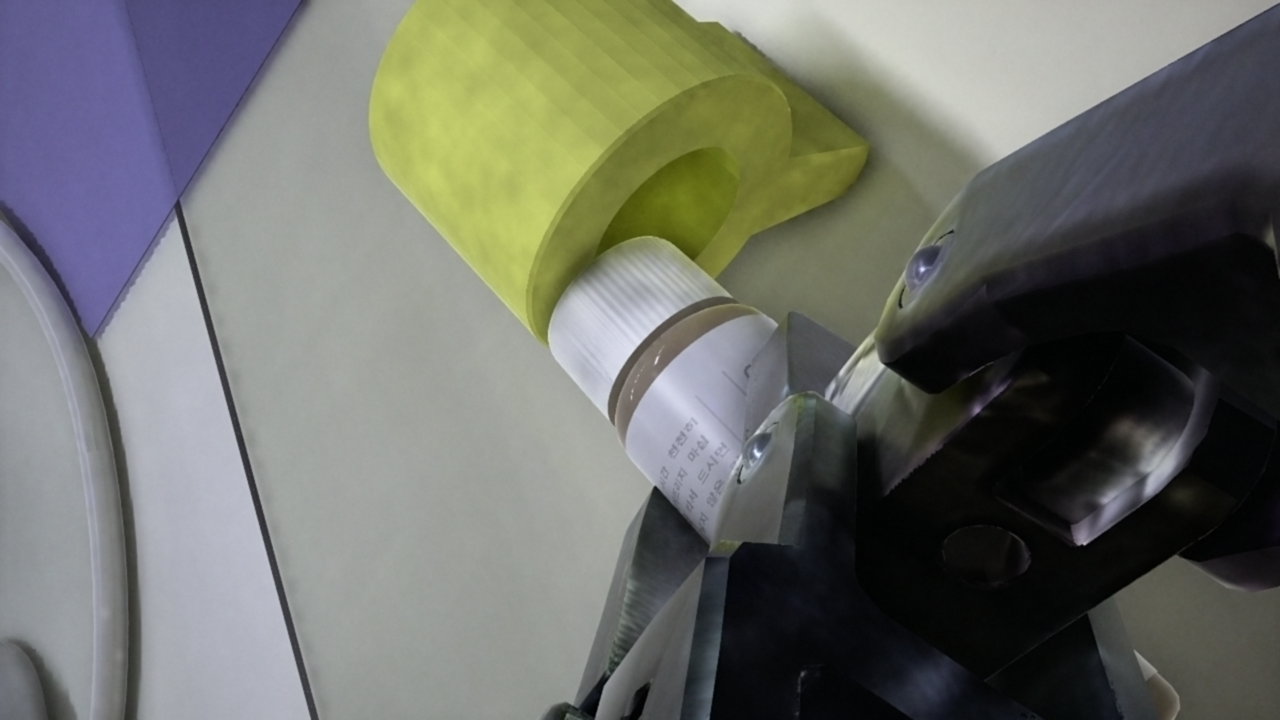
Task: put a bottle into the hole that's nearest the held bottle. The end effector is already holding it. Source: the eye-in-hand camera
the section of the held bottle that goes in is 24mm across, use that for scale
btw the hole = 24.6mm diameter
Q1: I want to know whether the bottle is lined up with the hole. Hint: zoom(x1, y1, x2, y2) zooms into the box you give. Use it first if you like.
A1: zoom(370, 130, 860, 620)
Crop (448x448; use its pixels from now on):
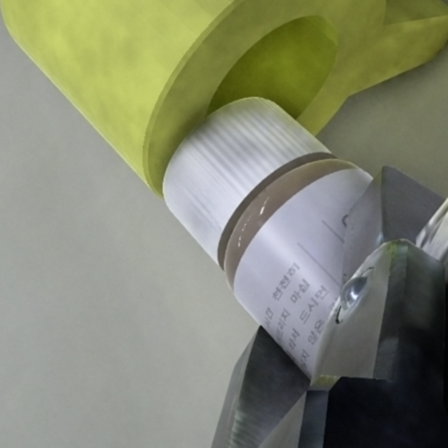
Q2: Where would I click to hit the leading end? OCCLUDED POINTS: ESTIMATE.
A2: (221, 155)
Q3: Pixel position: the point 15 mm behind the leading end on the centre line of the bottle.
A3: (289, 223)
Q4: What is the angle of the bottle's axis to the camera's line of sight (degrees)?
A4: 58
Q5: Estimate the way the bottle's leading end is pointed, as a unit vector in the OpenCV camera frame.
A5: [-0.61, -0.63, 0.48]
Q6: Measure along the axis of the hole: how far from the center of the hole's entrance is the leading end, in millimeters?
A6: 1.7 mm
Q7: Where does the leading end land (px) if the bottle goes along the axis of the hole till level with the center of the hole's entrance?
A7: (214, 147)
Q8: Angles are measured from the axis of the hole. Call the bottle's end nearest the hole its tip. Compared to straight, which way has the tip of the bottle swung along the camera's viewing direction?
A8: Away from the camera
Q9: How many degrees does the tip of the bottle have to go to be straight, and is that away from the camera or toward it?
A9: 4°, toward the camera
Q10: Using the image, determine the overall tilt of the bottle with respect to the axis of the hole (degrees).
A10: 4
